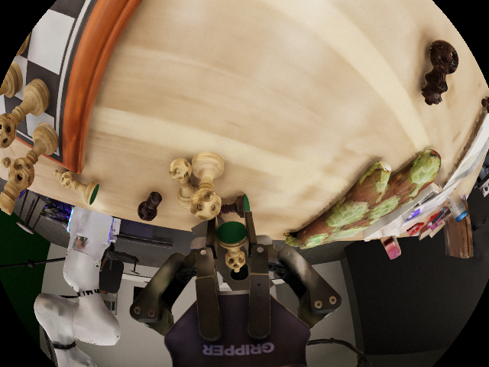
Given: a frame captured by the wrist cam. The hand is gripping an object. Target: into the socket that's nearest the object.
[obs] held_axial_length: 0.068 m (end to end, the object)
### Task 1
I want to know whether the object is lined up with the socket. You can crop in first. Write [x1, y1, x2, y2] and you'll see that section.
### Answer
[190, 210, 290, 310]
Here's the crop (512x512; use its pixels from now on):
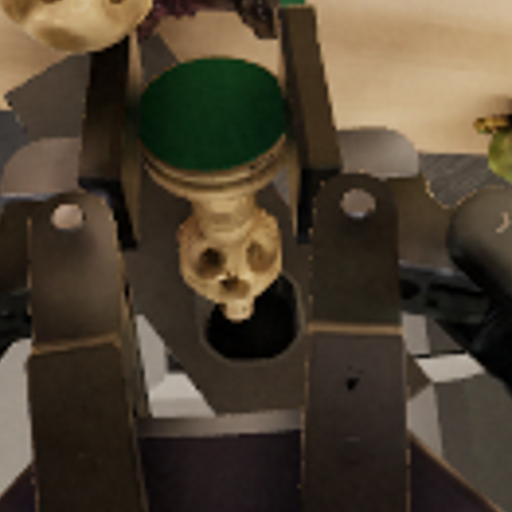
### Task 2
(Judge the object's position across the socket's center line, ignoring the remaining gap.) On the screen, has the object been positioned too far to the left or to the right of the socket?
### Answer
It has been positioned too far to the left.
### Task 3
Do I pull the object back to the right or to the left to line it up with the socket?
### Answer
right
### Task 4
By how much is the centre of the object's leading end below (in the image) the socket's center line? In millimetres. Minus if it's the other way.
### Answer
0.1
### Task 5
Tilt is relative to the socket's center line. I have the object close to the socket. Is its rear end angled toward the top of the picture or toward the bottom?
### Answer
Top
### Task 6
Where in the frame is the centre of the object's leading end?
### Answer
(238, 311)
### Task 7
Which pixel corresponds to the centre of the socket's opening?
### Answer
(249, 313)
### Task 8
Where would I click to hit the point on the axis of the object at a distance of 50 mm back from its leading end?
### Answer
(218, 175)
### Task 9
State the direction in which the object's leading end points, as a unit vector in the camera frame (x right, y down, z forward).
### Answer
[0.05, 0.85, 0.52]
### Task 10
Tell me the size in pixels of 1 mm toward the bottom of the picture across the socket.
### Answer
4.1
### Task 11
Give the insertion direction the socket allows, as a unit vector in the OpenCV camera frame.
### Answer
[0.00, 0.61, 0.79]
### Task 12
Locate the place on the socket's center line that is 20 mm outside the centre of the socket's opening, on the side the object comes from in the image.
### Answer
(247, 297)
